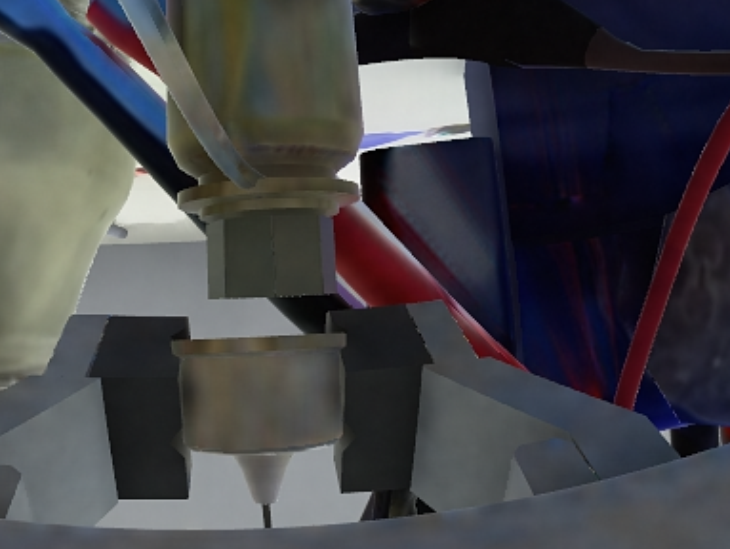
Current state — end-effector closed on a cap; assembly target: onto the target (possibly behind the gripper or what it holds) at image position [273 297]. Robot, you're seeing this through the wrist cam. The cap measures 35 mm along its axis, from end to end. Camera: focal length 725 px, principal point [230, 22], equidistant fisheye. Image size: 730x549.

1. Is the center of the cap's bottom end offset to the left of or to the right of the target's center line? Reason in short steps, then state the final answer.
Leading end at [258, 338], target at [273, 297]
Gap along the axis ≈ 4.8 mm
Pushed straight on, it lands at [256, 297]
Its miss has a component of 16.3 px to the left
Scale that way ≈ 9.08 px/mm
Offset = 16.3 / 9.08 = 1.8 mm
Answer: Left
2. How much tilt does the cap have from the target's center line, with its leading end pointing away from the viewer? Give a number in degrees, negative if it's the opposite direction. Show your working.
If it were straight, the cap would be seen about 93° from end-on
It's seen about 89° from end-on
Its rear end leans 93 - 89 = 4° toward the viewer, so its leading end points away from the viewer
Answer: 4
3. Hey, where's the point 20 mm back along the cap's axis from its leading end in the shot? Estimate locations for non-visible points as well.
[265, 508]
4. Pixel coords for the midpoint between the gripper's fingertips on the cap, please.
[258, 354]
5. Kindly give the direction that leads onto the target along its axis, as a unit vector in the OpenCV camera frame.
[-0.03, -0.93, 0.37]
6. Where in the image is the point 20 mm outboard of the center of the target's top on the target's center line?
[280, 475]
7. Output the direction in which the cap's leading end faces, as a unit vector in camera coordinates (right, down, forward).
[-0.04, -0.90, 0.44]
